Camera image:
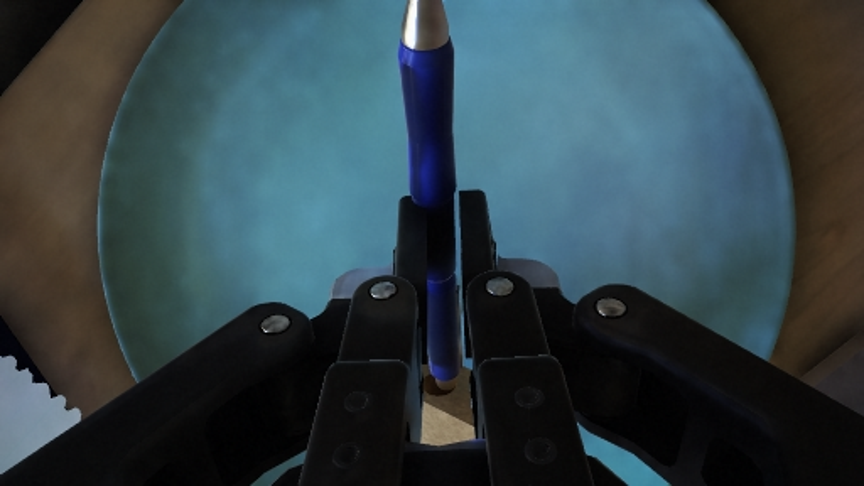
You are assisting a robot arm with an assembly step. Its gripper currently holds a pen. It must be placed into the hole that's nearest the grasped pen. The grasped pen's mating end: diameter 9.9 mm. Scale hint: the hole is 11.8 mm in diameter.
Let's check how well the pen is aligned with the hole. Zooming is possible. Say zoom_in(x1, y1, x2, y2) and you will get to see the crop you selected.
zoom_in(330, 280, 500, 450)
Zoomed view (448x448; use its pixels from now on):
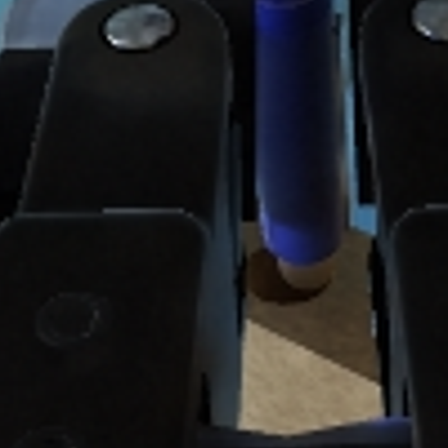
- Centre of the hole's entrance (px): (288, 271)
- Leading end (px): (307, 269)
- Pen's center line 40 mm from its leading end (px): (295, 79)
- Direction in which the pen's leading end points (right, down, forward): [0.05, 0.68, 0.73]
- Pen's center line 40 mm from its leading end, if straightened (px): (292, 12)
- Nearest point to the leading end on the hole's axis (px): (287, 259)
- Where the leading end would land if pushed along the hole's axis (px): (308, 280)
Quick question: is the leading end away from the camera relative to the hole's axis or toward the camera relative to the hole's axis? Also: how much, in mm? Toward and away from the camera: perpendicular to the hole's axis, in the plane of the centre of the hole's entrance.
Toward, 1.9 mm
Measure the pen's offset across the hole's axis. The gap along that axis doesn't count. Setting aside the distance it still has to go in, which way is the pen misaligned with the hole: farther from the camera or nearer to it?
Nearer
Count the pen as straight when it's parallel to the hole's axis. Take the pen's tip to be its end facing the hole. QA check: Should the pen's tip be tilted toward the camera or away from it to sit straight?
The tip should be tilted 16° toward the camera.
